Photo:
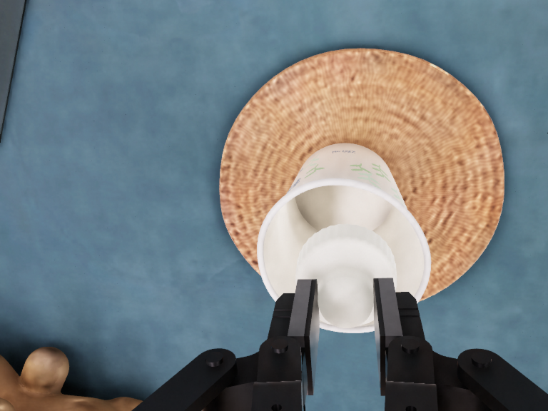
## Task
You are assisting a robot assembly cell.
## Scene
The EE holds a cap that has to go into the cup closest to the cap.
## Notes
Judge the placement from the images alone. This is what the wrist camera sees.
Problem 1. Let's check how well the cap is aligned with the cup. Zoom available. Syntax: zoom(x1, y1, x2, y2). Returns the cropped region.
zoom(210, 111, 510, 411)
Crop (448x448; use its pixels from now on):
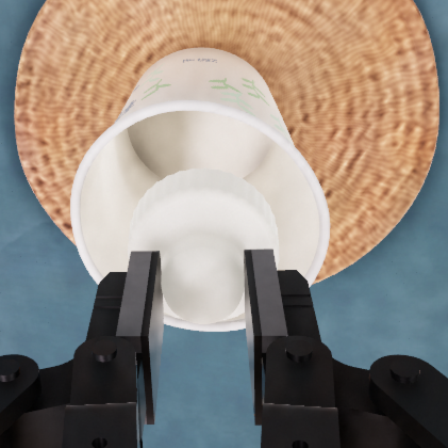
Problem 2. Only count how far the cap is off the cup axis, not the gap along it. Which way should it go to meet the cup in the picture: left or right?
Left
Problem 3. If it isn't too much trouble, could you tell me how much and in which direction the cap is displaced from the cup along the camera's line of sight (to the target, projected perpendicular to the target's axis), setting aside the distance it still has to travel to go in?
4.5 mm toward the camera
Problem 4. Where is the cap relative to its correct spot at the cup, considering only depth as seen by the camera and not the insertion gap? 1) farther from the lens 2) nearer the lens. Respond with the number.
2
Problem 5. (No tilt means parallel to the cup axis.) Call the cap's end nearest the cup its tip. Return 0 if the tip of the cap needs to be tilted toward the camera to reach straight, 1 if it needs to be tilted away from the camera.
0
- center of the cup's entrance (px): (199, 224)
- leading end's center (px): (202, 235)
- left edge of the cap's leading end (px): (129, 232)
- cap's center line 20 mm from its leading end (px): (202, 272)
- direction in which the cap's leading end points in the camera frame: [0.12, -0.34, 0.93]
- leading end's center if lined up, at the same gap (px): (198, 250)
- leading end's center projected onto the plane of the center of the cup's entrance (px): (203, 210)
